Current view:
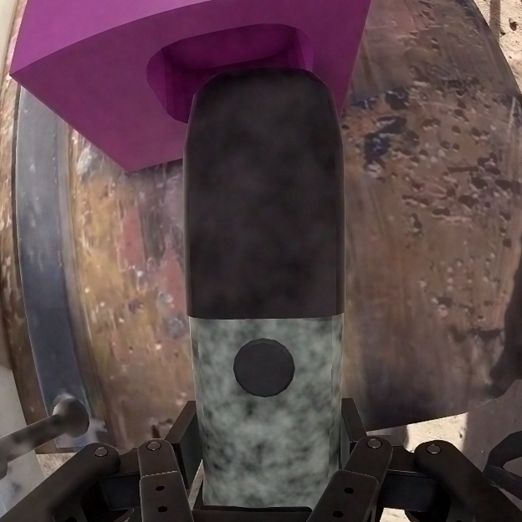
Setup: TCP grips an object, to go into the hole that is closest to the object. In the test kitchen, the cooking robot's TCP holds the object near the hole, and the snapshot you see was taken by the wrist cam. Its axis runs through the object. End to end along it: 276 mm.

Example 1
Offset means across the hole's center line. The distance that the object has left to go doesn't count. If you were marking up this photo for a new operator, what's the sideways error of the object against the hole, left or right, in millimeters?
Right, 11.1 mm
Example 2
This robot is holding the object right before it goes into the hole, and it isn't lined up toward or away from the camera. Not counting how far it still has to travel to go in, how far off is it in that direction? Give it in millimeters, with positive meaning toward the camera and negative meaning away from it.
-3.2 mm
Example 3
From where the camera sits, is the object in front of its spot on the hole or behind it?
behind
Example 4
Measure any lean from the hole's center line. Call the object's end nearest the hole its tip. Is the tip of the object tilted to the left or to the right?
The tip is tilted to the right.
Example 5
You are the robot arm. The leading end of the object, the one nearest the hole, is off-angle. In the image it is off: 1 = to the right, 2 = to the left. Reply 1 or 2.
1
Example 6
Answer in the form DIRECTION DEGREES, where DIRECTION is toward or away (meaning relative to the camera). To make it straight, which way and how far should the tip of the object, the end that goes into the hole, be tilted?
away 9.3
